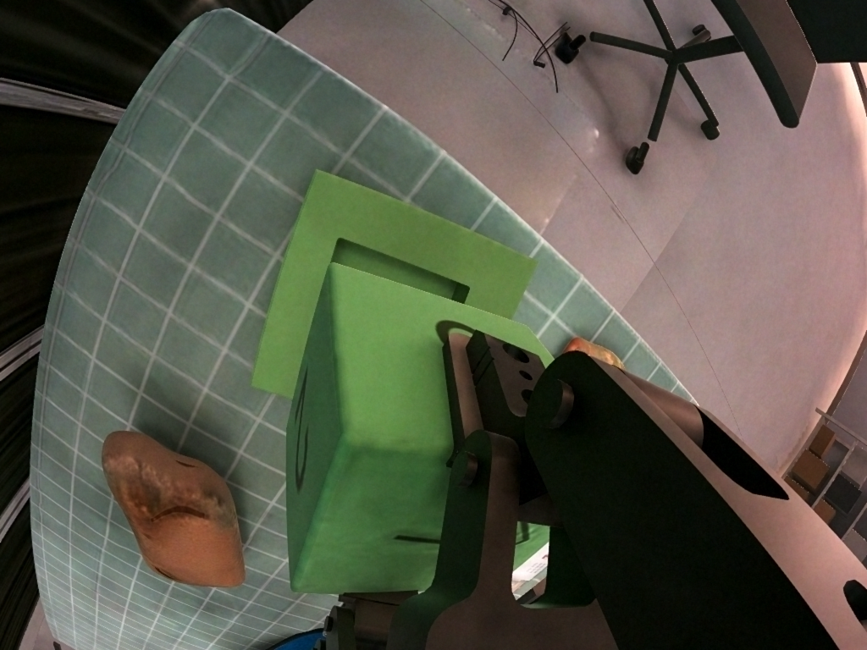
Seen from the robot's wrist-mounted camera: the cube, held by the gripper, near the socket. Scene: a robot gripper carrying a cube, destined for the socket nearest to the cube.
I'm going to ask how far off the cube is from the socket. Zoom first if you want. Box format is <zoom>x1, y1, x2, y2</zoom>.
<zoom>220, 110, 680, 570</zoom>
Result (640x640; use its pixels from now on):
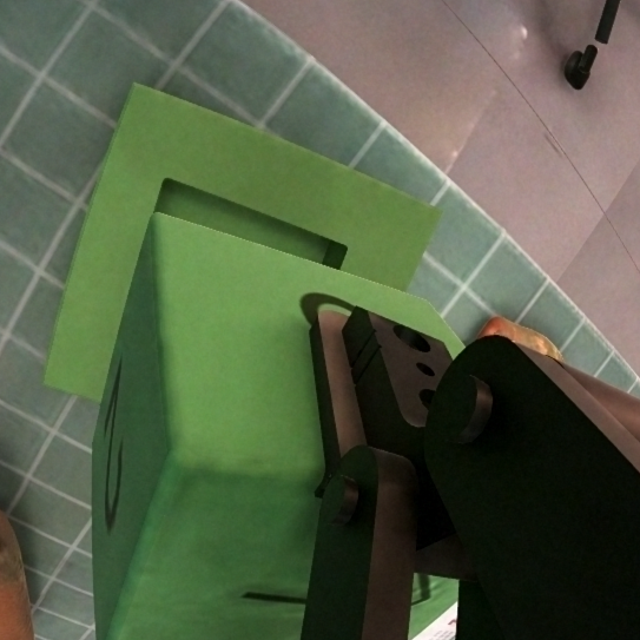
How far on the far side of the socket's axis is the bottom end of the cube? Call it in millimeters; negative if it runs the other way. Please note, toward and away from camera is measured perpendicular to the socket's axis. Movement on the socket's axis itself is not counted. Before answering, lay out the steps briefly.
Leading end at [254, 373], socket at [229, 299]
Gap along the axis ≈ 80.6 mm
Pushed straight in, it lands at [225, 276]
Its miss has a component of 23.2 px to the near side
Scale that way ≈ 2.42 px/mm
Offset = 23.2 / 2.42 = 9.6 mm
Answer: -9.6
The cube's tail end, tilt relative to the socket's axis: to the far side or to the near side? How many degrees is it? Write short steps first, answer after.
Leading end at [254, 373]
50 mm back along its center line: [308, 544]
If it were straight, that would be at [296, 508]
The difference has a component of 42.2 px to the far side
At about 3.8 px/mm, that's 42.2 / 3.8 = 11.1 mm
Its tail end leans asin(11.1 / 50) = 13° that way, so its leading end points to the near side
Answer: Far side, 13°
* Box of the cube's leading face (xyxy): [77, 208, 437, 475]
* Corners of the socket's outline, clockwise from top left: [165, 176], [355, 248], [286, 401], [107, 349]
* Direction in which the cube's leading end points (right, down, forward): [-0.26, -0.53, 0.81]
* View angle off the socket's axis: 21°
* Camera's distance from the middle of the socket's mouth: 21.1 cm
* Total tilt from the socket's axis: 13°
